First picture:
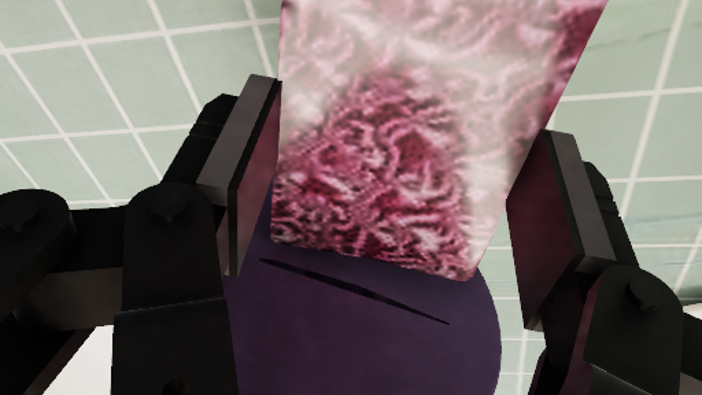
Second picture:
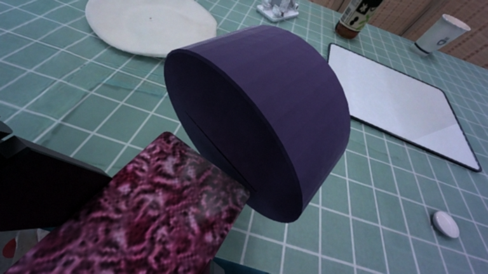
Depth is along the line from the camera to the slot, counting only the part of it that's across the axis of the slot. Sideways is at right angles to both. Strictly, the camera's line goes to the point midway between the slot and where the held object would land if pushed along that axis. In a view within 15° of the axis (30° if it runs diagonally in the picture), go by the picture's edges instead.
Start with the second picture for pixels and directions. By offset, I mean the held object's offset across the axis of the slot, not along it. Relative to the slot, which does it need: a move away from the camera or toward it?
toward
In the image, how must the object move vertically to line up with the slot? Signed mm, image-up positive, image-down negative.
+1.1 mm
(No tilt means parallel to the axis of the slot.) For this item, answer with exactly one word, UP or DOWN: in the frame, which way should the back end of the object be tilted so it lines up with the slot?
UP
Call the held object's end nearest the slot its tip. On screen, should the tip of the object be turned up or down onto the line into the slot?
down
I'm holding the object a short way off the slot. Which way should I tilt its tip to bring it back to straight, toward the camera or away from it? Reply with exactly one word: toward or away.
toward
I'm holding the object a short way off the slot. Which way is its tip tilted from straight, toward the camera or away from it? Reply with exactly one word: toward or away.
away
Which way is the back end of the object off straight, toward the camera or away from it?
Toward the camera, by 2°.
